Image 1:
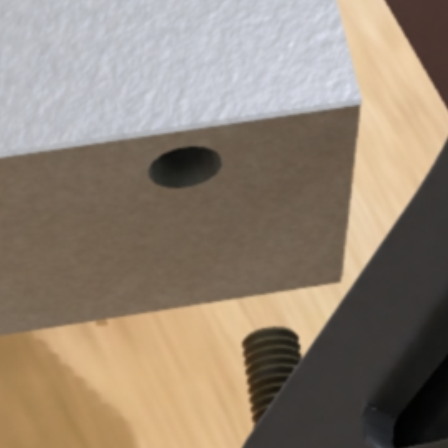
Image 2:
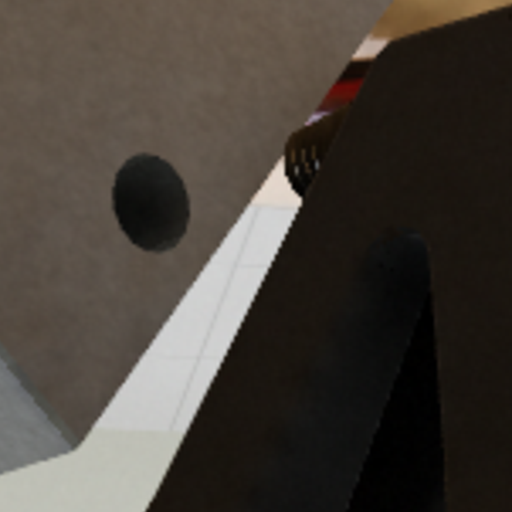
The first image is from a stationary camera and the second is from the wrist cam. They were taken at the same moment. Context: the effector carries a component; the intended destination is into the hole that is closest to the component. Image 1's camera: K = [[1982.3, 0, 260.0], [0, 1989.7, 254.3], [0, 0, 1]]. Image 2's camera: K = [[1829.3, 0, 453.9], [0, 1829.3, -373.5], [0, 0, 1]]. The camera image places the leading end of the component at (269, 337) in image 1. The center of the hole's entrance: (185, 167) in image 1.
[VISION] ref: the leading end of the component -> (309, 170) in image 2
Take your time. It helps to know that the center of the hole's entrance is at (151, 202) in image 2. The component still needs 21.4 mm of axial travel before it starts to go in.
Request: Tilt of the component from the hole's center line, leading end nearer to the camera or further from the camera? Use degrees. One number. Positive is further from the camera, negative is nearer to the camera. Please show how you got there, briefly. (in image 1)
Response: Leading end at (269, 337)
10 mm back along its center line: (282, 430)
If it were straight, that would be at (288, 427)
The difference has a component of 2.1 px further from the camera
At about 4.17 px/mm, that's 2.1 / 4.17 = 0.5 mm
Its tail end leans asin(0.5 / 10) = 3° that way, so its leading end points nearer to the camera
So: -3

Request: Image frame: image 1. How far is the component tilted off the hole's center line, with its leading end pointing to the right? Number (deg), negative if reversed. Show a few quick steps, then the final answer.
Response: Leading end at (269, 337)
10 mm back along its center line: (282, 430)
If it were straight, that would be at (288, 427)
The difference has a component of 6.2 px to the left
At about 10.2 px/mm, that's 6.2 / 10.2 = 0.6 mm
Its tail end leans asin(0.6 / 10) = 3° that way, so its leading end points to the right
So: 3
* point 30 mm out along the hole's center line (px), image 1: (235, 423)
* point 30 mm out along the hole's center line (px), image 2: (419, 89)
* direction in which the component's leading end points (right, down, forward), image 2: [-0.72, 0.50, 0.48]
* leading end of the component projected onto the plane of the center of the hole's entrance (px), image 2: (121, 247)
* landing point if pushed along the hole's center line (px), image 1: (232, 159)
